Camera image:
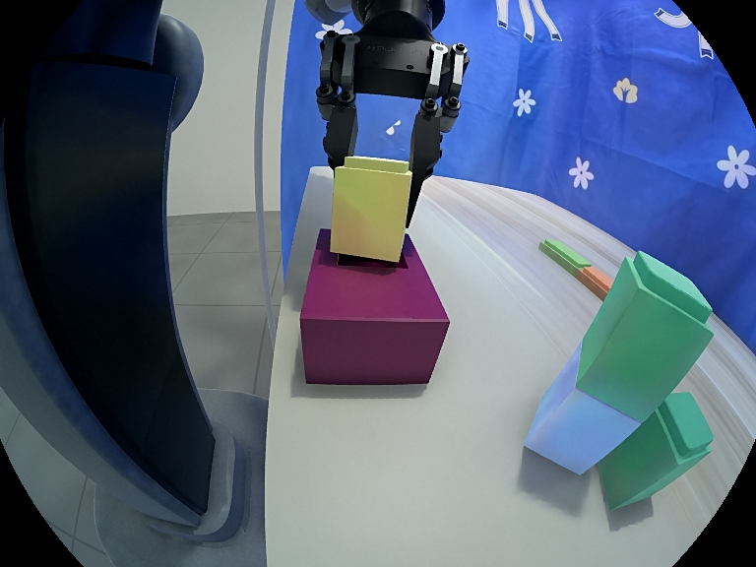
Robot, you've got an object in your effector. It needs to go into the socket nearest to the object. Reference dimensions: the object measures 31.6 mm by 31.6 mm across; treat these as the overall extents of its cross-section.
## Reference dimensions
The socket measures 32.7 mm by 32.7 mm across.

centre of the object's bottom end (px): (369, 246)
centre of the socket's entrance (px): (370, 251)
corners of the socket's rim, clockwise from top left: (339, 236), (397, 240), (408, 268), (337, 265)
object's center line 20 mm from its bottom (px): (373, 206)
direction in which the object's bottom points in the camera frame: [-0.10, 0.89, 0.45]
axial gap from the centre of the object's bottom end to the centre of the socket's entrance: 2.8 mm
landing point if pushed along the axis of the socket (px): (369, 251)

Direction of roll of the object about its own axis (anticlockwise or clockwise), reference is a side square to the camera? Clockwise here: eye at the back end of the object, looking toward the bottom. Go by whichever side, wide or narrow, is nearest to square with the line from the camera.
clockwise

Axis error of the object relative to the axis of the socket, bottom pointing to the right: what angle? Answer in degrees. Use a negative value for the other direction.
0

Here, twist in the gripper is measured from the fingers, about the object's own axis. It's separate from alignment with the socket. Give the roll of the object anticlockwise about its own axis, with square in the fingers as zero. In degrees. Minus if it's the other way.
-7

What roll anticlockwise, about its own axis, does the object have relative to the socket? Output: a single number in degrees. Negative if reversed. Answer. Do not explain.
-15

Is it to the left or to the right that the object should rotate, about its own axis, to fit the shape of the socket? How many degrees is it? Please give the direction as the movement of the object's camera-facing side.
15 degrees right

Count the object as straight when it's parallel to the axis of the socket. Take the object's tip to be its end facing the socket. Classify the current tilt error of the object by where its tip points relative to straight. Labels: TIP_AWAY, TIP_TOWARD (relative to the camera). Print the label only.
TIP_TOWARD

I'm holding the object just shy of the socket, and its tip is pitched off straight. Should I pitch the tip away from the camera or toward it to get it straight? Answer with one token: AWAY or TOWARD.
AWAY
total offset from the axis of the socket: 0.7 mm
